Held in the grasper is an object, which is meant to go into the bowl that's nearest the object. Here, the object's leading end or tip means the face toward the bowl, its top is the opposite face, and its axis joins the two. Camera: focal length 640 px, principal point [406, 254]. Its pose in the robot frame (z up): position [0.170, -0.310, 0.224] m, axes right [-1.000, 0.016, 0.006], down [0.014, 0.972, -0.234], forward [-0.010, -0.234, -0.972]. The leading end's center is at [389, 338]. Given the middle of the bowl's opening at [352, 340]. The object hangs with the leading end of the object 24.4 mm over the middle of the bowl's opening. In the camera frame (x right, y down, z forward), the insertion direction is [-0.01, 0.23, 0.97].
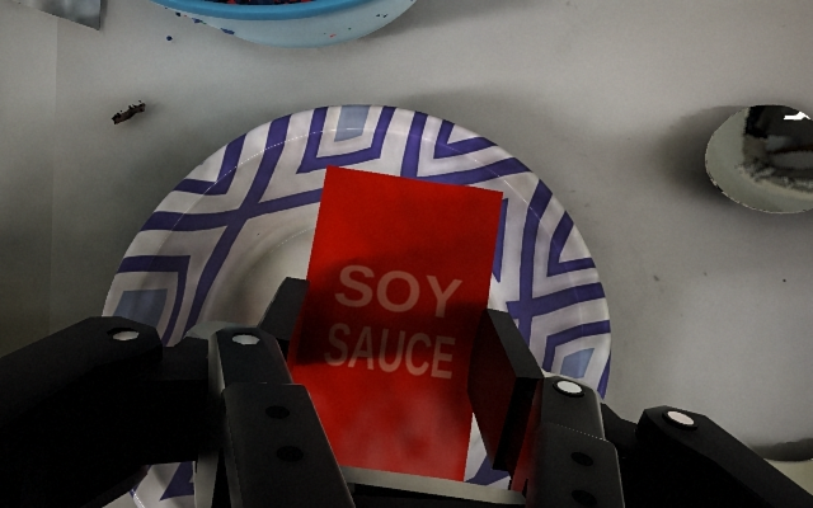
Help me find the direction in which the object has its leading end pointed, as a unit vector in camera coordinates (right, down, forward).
[-0.13, 0.19, 0.97]
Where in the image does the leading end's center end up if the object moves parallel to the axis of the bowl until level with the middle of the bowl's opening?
[390, 347]
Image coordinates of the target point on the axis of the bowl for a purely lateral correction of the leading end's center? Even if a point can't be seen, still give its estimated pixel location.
[345, 330]
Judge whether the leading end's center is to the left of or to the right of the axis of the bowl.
Right
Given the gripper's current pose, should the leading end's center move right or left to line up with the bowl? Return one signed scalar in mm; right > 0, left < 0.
-11.2
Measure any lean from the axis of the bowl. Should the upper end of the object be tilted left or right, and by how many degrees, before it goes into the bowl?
Left, 7 degrees
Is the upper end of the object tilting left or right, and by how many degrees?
Right, 7 degrees
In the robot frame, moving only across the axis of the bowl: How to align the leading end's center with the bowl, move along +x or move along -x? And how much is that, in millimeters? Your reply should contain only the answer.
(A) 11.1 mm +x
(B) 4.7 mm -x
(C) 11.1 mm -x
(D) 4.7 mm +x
A
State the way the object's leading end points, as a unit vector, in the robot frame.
[0.13, -0.05, -0.99]
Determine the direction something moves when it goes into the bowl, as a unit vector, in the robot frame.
[0.00, 0.00, -1.00]
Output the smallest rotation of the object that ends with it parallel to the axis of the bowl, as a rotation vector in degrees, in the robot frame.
[3, 7, 0]
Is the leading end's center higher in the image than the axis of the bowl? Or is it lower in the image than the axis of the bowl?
Lower
